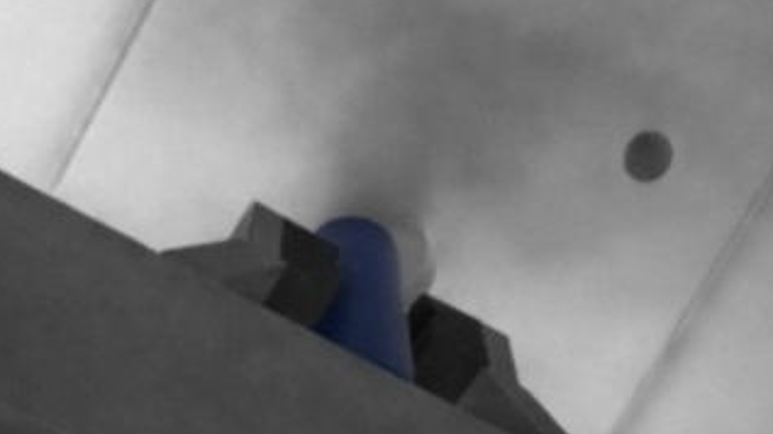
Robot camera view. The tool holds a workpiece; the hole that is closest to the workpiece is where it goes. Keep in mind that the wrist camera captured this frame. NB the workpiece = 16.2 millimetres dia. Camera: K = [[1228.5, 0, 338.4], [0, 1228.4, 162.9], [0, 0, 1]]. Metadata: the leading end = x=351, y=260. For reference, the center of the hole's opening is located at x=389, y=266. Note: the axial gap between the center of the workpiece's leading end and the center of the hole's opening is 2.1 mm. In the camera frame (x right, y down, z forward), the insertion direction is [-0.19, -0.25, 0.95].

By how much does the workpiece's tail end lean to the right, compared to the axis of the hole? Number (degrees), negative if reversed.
-10.8

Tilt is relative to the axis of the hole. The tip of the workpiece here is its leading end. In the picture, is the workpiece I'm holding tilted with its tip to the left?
No

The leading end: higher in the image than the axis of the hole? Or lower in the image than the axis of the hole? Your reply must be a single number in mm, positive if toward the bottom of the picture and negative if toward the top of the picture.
-2.3

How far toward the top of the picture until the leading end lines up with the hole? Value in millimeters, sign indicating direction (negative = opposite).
-2.3

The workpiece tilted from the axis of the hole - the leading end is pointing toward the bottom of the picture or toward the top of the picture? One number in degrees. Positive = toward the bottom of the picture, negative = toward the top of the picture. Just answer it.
-5.2

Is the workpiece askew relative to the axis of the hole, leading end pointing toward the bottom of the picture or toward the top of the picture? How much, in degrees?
up, 5.2 degrees
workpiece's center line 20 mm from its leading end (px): x=352, y=314
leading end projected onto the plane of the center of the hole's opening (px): x=348, y=256
